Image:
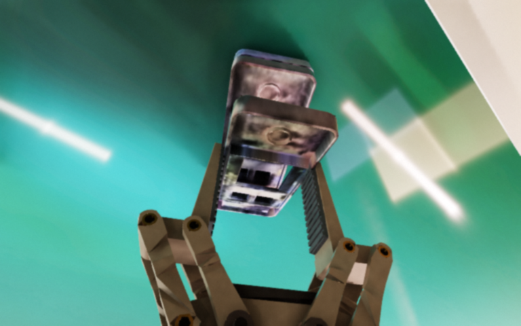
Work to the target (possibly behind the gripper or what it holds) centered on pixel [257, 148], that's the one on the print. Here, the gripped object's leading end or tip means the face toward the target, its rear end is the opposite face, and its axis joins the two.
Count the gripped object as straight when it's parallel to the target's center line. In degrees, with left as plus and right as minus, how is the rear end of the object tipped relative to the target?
+4°

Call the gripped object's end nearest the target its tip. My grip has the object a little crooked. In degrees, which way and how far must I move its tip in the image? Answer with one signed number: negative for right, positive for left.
4°

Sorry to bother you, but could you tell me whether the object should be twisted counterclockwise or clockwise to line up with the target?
Counterclockwise

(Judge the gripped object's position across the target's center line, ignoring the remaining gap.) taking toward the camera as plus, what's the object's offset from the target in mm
+3.8 mm

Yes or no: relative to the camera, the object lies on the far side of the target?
No

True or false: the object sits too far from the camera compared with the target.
False

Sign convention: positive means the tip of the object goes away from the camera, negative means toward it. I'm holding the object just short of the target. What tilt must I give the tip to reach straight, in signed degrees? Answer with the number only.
16

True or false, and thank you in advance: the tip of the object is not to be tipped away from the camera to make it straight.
False

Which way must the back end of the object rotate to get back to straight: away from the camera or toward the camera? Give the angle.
Toward the camera, 16°

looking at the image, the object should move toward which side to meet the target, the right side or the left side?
the left side

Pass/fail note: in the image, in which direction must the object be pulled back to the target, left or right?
Left

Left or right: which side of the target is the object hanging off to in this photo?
right
